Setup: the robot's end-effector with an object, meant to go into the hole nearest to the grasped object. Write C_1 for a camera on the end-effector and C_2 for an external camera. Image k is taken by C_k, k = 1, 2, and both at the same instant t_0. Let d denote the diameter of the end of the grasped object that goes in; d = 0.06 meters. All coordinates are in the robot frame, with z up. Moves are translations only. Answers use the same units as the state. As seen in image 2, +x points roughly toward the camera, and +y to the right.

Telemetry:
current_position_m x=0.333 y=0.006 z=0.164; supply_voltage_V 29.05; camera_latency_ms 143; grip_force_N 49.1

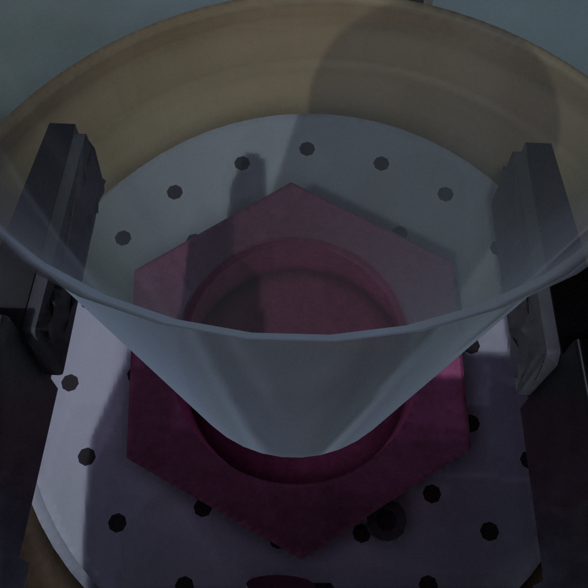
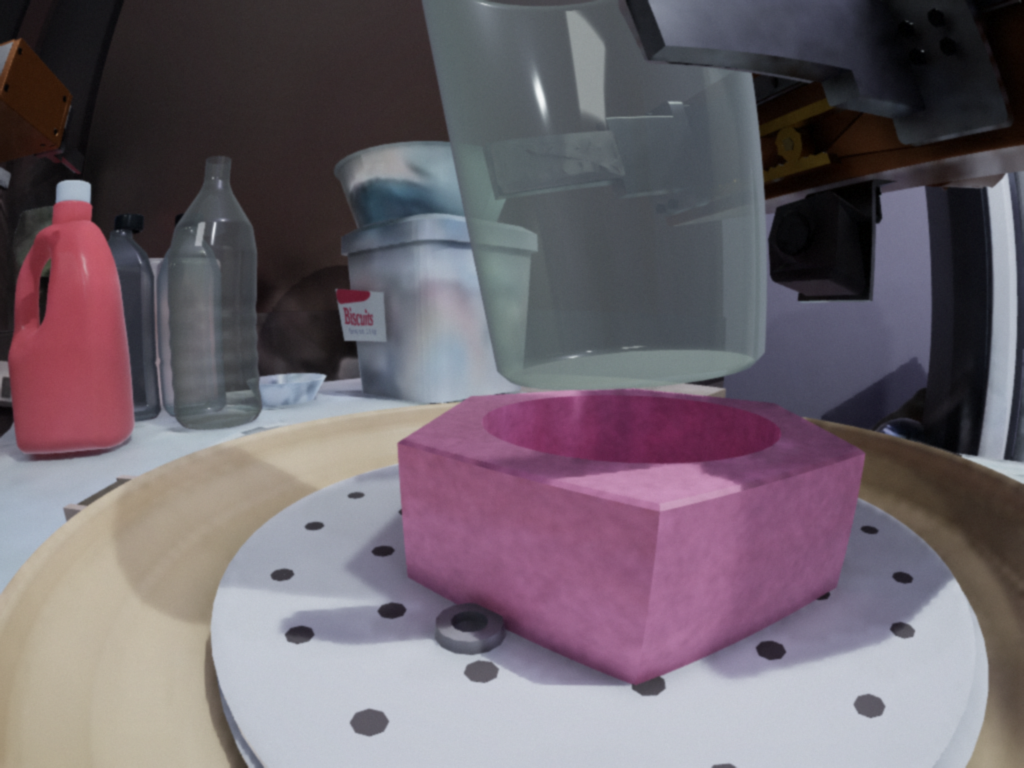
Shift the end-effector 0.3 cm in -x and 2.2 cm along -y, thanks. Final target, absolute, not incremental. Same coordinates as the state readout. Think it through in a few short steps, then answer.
Now at x=0.333 y=0.006 z=0.164
Move by x=-0.003 y=-0.022 z=0.000
x: 0.333 - 0.003 = 0.330
y: 0.006 - 0.022 = -0.016
z: 0.164 + 0.000 = 0.164
=> x=0.330 y=-0.016 z=0.164
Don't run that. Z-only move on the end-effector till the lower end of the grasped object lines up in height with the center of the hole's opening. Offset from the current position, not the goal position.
x=0.000 y=0.000 z=-0.011
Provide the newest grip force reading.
49.1 N
